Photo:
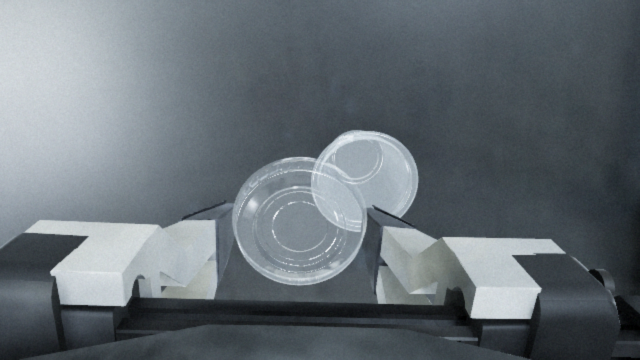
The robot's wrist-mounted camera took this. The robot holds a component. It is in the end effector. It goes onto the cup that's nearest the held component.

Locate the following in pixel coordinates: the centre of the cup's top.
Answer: (365, 184)
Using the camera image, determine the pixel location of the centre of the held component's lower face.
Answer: (300, 221)
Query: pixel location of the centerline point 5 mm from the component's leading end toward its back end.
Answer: (300, 227)
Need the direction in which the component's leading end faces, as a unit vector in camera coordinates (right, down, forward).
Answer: [-0.04, -0.35, 0.94]
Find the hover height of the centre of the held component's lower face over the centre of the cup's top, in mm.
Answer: 26.4 mm
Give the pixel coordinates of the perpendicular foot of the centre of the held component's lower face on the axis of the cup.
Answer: (374, 211)
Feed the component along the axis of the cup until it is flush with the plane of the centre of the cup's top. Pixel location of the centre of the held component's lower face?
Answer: (300, 192)
